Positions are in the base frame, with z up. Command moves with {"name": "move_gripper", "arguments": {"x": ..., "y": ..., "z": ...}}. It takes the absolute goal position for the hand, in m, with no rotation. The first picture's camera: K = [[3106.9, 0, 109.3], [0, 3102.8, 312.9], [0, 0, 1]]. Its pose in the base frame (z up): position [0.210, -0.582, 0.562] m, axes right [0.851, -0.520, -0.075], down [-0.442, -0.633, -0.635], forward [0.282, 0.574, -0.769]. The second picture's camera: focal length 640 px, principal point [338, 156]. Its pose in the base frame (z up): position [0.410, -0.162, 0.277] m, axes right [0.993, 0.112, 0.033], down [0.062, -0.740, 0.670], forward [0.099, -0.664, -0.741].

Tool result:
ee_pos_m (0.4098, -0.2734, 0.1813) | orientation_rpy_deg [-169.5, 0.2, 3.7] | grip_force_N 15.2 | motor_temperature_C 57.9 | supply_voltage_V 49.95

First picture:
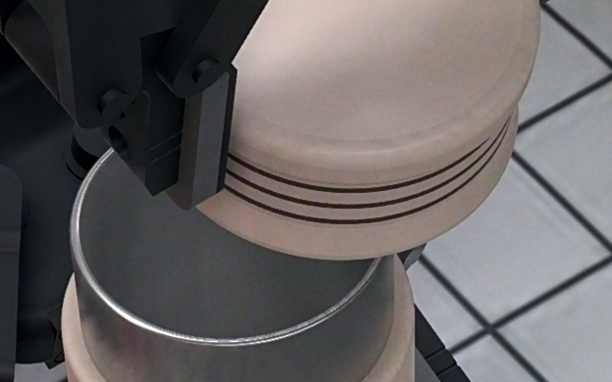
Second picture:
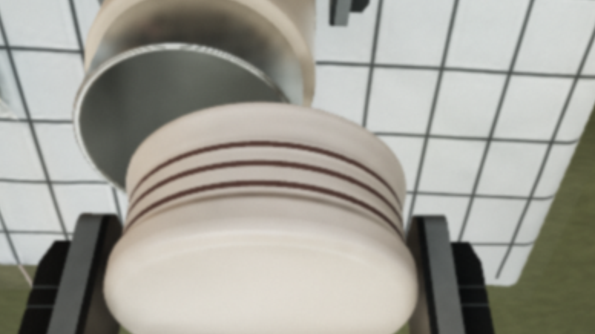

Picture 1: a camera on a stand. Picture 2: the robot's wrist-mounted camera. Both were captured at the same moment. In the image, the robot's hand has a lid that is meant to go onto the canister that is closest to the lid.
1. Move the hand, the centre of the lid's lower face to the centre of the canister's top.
{"name": "move_gripper", "arguments": {"x": 0.3889, "y": -0.2729, "z": 0.1645}}
